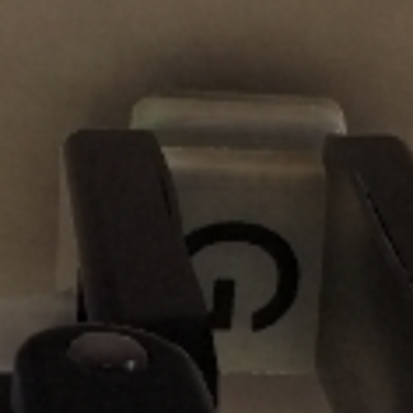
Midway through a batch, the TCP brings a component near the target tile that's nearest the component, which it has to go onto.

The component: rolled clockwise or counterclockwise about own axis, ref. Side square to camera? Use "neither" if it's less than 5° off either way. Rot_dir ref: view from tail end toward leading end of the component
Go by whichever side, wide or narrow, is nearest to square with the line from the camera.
Clockwise
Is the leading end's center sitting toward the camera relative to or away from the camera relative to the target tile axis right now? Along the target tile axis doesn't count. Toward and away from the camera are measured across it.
Toward
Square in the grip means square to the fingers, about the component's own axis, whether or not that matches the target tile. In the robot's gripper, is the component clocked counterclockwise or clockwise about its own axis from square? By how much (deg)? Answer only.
1.3° clockwise
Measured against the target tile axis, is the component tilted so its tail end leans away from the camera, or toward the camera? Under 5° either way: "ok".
ok
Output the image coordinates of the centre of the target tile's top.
(235,219)
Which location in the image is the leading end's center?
(216,247)
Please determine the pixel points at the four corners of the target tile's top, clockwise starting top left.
(134,115), (350,126), (333,320), (122,308)
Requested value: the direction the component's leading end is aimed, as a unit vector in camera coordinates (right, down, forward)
[0.00, -0.26, 0.97]
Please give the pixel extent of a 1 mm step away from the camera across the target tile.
10.0
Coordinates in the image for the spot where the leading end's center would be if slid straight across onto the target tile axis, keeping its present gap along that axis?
(244,259)
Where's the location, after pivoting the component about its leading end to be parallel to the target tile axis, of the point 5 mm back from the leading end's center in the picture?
(222,275)
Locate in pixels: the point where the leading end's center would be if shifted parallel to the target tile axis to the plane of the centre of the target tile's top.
(208,207)
